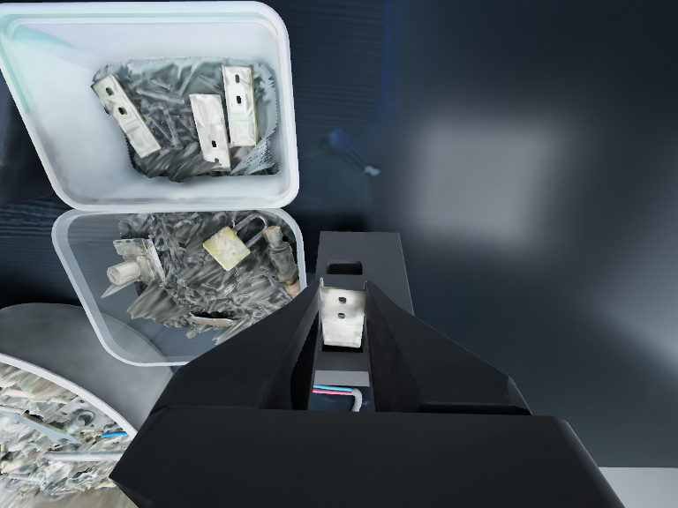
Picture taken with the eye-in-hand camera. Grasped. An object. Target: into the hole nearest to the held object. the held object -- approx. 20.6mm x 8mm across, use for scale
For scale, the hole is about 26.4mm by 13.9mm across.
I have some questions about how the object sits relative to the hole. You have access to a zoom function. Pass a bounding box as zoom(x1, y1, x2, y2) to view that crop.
zoom(280, 260, 410, 390)
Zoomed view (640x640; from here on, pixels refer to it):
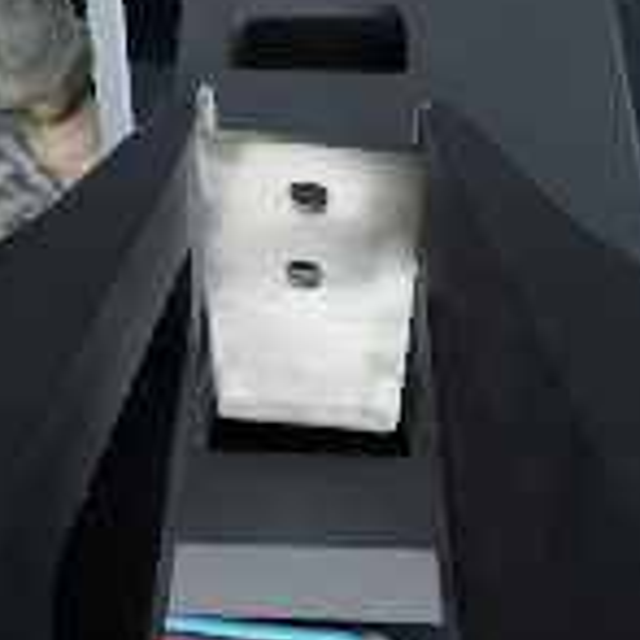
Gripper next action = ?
Turn the object 4° anticlockwise, as seen from its back end. Then slide it straight in.
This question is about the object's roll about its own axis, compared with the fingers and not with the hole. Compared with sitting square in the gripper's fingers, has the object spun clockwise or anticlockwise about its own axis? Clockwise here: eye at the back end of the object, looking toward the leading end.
clockwise
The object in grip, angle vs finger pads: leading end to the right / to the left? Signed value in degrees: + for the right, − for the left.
0
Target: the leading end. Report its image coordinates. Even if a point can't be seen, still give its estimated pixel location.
(309, 393)
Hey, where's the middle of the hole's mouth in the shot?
(308, 397)
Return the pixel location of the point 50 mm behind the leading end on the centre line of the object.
(312, 142)
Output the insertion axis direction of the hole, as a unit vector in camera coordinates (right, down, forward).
[0.01, 0.70, 0.71]
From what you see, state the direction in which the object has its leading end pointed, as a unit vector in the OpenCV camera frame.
[0.00, 0.68, 0.73]
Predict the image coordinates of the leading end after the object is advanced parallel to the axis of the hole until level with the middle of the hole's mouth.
(309, 404)
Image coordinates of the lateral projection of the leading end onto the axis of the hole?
(308, 386)
